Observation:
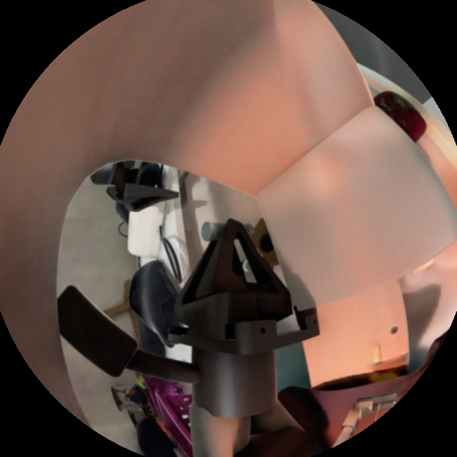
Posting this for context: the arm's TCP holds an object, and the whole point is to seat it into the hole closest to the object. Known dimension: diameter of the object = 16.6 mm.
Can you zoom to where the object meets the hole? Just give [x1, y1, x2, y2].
[180, 180, 290, 290]
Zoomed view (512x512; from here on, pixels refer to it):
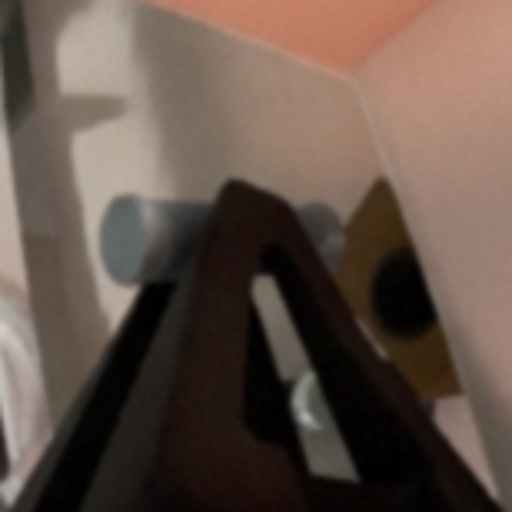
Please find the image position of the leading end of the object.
[317, 240]
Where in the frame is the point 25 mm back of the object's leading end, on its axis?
[230, 240]
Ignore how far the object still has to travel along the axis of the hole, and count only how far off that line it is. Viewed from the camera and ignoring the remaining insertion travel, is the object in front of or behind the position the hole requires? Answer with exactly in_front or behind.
behind
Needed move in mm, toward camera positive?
2 mm
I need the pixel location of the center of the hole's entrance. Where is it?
[405, 293]
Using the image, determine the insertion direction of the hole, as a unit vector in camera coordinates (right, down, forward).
[0.76, 0.09, 0.64]
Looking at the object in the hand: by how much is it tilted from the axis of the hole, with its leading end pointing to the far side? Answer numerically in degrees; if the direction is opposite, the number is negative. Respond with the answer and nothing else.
+1
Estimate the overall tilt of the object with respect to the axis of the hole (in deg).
5
